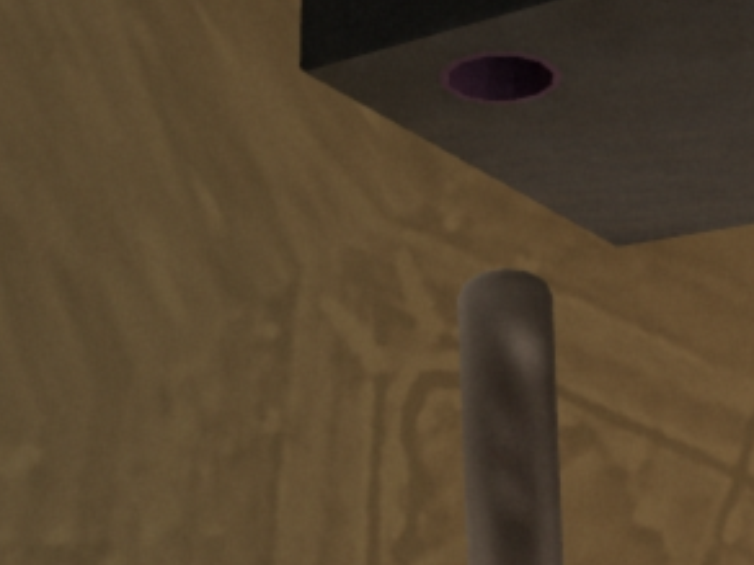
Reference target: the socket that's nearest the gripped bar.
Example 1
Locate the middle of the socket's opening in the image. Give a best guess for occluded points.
(500, 79)

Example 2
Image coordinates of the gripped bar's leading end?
(502, 268)

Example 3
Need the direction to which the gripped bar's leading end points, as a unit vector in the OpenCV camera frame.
[-0.05, -1.00, 0.03]

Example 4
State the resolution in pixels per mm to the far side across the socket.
3.2

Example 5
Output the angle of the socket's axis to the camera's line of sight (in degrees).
65.2

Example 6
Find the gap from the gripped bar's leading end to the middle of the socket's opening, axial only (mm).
27.0

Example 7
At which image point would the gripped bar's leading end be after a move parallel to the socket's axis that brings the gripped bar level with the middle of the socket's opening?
(496, 71)

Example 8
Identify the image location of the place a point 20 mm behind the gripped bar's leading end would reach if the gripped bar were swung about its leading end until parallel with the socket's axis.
(508, 427)

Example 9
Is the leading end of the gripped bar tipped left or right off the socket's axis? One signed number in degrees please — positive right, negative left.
-1.1

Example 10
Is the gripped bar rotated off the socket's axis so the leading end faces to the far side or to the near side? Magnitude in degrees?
12.3 degrees to the near side

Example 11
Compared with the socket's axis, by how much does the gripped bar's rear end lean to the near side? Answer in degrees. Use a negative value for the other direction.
-12.3

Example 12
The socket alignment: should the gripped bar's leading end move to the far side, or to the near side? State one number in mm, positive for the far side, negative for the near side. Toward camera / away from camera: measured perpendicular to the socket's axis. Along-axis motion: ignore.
+2.4
